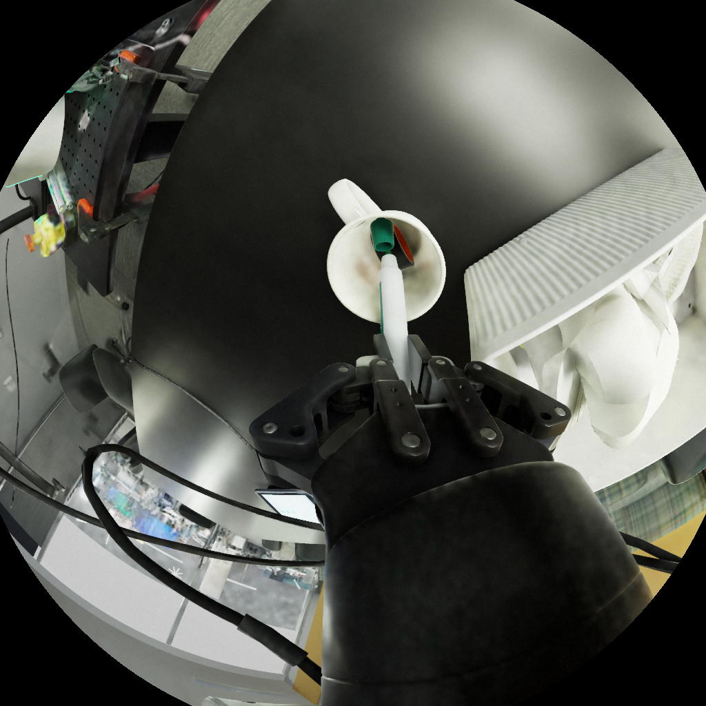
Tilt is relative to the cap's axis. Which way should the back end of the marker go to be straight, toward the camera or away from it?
Away from the camera, by 7°.
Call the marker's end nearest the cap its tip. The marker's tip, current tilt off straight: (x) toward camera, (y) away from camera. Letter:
y
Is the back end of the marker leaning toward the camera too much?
Yes
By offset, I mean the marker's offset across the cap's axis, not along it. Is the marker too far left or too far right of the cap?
right
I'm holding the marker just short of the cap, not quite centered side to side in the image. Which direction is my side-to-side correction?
Leftward.
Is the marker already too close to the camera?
Yes
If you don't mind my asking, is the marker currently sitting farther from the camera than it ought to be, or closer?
closer
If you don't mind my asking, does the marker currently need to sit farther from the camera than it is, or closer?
farther
